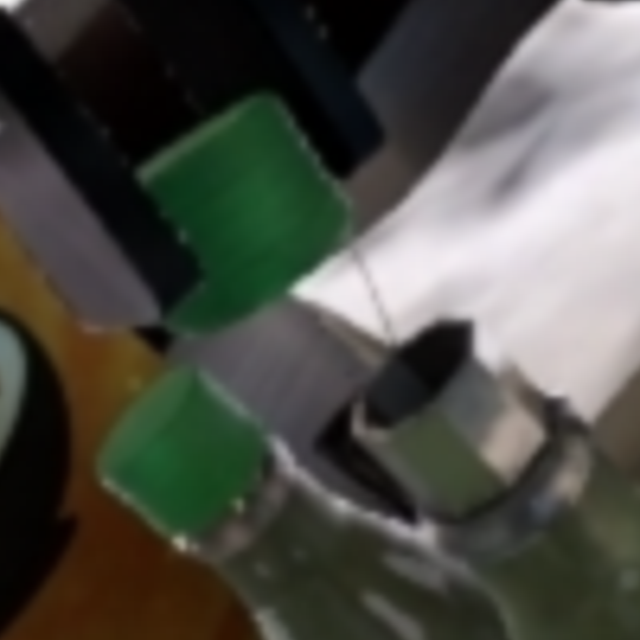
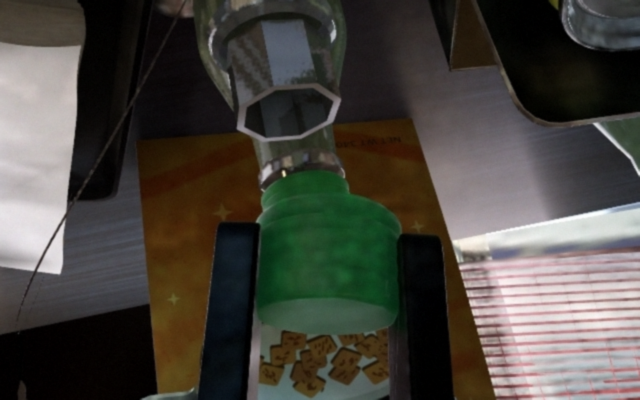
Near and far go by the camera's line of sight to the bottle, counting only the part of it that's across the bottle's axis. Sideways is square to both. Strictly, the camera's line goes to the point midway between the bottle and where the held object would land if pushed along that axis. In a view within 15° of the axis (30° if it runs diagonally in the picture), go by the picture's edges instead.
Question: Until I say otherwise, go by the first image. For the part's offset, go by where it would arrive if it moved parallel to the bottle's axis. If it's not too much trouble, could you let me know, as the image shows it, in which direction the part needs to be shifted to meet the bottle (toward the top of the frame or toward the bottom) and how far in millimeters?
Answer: Toward the top of the frame, 4 mm
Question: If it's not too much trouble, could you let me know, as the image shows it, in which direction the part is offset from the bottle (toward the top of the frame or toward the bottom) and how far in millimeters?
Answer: Toward the bottom of the frame, 4 mm
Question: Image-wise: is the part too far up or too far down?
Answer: Too far down
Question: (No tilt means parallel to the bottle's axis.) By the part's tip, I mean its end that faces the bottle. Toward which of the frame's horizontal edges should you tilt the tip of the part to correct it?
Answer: Toward the top edge
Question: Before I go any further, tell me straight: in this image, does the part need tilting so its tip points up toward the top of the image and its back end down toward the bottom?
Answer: Yes
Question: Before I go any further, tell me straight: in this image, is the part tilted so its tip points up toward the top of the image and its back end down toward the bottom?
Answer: No
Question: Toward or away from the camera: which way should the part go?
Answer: Toward the camera
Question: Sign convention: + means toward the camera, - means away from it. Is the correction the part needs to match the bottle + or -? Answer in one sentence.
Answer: The correction is +.
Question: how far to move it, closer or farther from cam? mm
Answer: closer, 1 mm
